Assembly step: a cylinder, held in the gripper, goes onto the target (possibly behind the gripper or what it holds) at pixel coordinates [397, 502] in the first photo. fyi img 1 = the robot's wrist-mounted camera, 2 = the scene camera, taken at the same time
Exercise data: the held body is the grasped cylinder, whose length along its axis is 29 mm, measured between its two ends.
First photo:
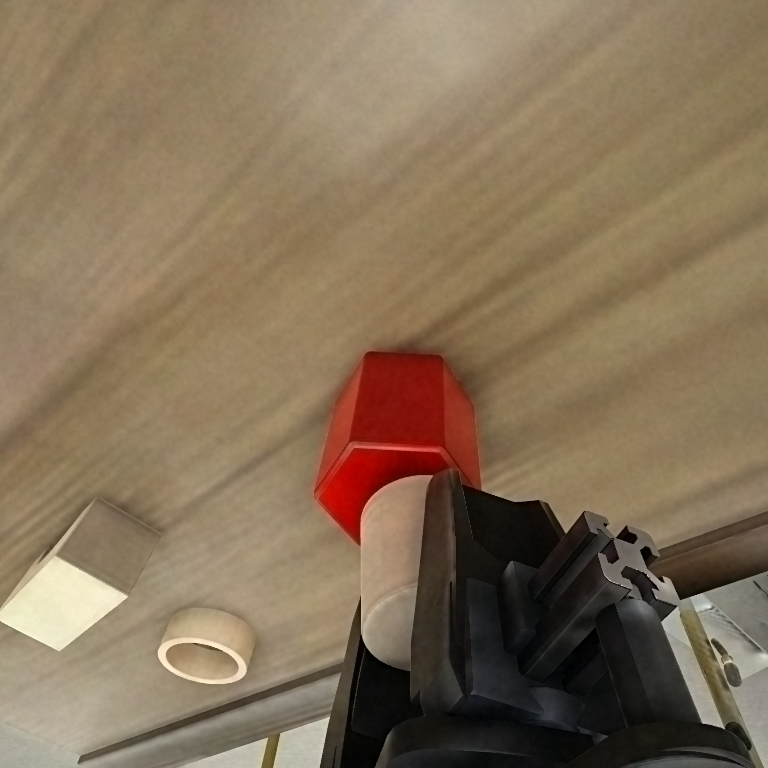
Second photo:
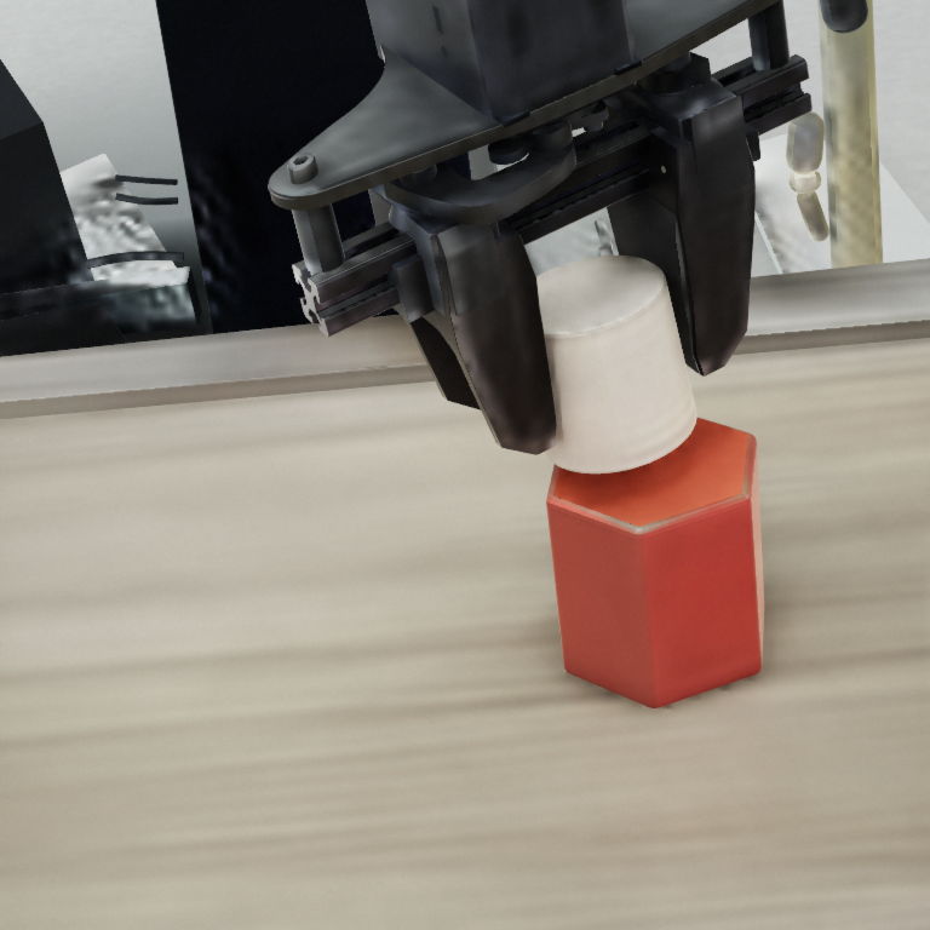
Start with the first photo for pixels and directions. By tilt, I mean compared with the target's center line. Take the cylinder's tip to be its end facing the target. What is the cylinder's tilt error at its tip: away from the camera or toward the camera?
The tip is off by 3.7° away from the camera.
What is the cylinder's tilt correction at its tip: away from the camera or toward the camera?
The tip needs 3.7° toward the camera.
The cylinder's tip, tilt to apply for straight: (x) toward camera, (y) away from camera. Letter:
x
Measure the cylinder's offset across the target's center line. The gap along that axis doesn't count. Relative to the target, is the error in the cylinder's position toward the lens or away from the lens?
Toward the lens
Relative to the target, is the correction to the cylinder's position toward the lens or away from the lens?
Away from the lens
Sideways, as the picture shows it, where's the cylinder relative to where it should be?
Too far right
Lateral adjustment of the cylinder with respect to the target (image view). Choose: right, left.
Left
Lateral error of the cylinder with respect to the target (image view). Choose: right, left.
Right
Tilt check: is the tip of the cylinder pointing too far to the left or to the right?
left
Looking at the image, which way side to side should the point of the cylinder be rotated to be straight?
Right
